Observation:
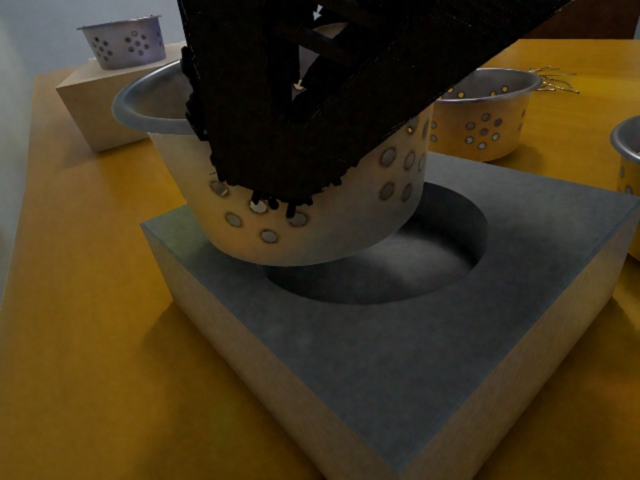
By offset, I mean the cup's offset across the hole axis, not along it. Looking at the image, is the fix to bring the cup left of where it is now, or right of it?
The fix is to bring it right.
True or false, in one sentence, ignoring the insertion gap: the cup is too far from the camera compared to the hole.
True, it is too far from the camera.
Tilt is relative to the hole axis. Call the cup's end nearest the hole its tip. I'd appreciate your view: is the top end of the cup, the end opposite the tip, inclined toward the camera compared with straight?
Yes
